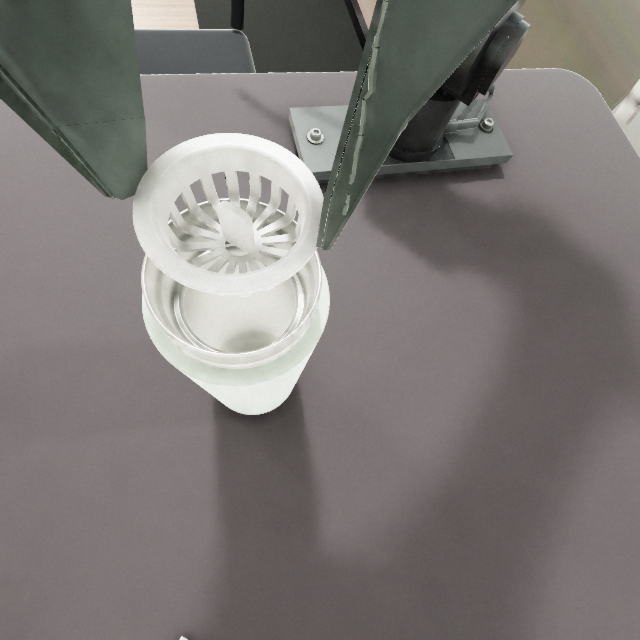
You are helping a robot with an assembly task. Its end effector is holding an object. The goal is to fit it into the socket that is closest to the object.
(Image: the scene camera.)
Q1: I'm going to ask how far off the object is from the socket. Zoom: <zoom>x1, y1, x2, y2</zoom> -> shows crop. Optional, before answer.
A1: <zoom>60, 100, 430, 470</zoom>
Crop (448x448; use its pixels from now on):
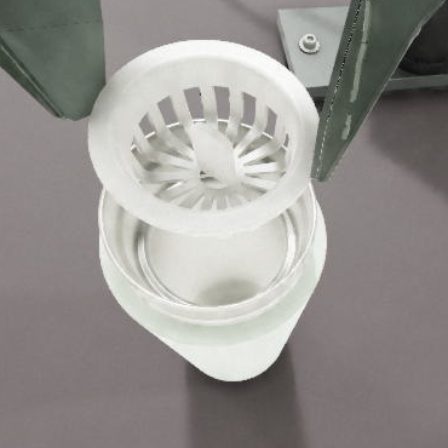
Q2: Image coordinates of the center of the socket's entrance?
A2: [212, 206]
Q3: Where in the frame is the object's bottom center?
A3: [217, 175]
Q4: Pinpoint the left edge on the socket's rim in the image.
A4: [103, 220]
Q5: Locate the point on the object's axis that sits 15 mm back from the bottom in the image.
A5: [210, 135]
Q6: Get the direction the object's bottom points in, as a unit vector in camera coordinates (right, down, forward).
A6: [-0.12, 0.31, 0.94]
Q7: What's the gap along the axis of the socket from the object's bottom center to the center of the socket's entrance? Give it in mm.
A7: 6.5 mm
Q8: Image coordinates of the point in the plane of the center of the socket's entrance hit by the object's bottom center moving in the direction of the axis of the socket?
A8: [219, 190]
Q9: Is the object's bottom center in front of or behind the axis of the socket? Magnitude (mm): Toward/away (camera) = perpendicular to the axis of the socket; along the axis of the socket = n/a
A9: behind, 4.2 mm
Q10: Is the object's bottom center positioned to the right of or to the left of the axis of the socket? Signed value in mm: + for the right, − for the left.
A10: +2.4
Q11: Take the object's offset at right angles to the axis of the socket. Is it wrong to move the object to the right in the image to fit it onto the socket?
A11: Yes
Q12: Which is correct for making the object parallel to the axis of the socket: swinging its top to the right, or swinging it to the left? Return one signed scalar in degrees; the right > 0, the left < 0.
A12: +1
